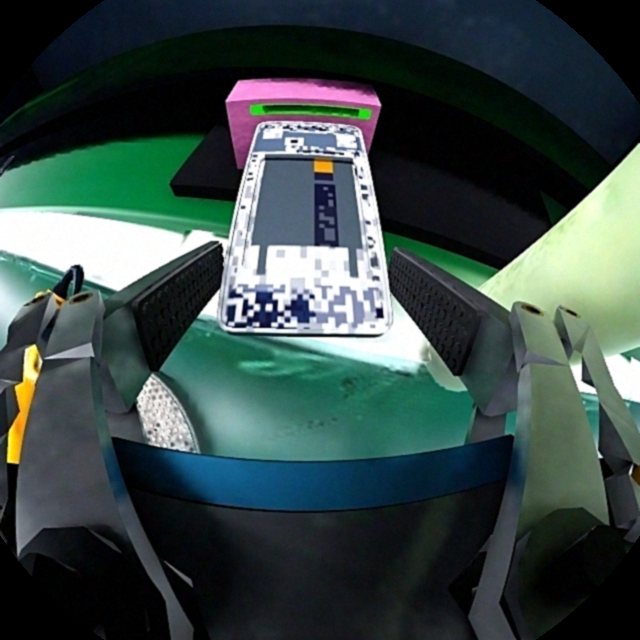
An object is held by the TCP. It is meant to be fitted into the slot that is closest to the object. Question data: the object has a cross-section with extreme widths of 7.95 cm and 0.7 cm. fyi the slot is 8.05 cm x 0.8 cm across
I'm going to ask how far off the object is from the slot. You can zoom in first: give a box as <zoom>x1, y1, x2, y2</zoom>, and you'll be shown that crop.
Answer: <zoom>120, 90, 450, 420</zoom>
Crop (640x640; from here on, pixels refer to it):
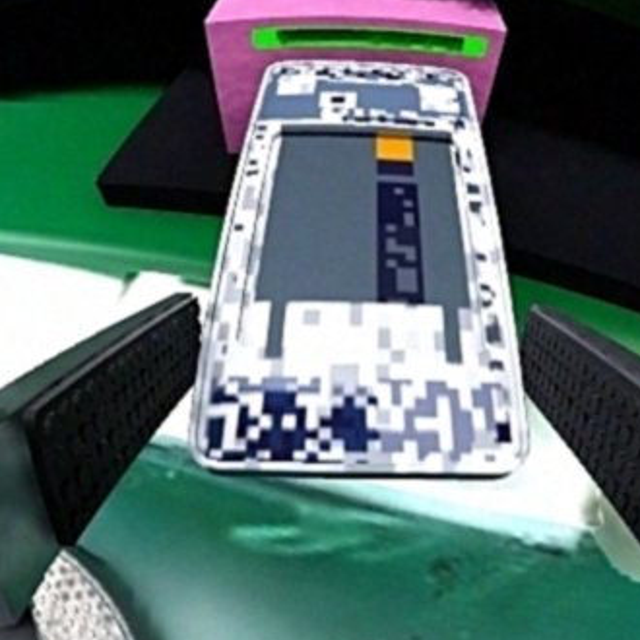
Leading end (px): x=367, y=68
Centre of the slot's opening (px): x=370, y=37
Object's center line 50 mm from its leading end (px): x=365, y=138
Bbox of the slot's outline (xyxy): [275, 30, 464, 52]
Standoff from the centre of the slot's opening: 22.9 mm
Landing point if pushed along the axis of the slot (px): x=368, y=44
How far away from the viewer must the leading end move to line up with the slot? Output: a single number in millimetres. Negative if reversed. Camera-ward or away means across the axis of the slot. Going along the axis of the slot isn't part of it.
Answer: -3.8
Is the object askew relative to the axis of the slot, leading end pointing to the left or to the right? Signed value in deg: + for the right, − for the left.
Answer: 0.1
